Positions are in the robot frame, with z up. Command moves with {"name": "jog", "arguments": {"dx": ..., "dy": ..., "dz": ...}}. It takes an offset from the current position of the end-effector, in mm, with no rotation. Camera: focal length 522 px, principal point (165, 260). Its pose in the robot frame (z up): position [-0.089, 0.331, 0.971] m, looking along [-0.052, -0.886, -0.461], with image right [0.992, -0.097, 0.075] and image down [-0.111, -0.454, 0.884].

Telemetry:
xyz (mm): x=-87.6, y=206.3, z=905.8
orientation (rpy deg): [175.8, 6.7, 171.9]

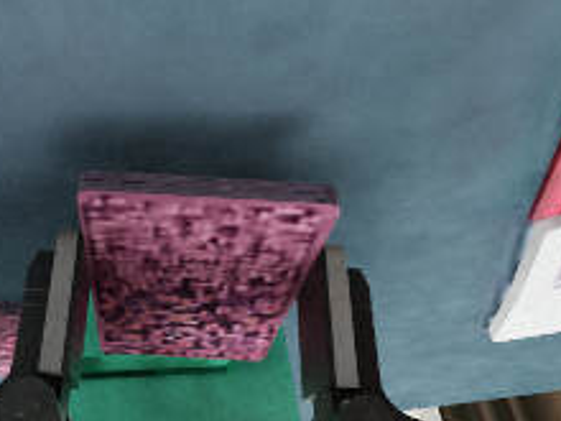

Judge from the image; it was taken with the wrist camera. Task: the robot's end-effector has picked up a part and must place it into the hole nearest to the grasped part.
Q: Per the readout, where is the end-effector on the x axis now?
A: -87.6 mm
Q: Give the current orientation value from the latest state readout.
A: [175.8, 6.7, 171.9]
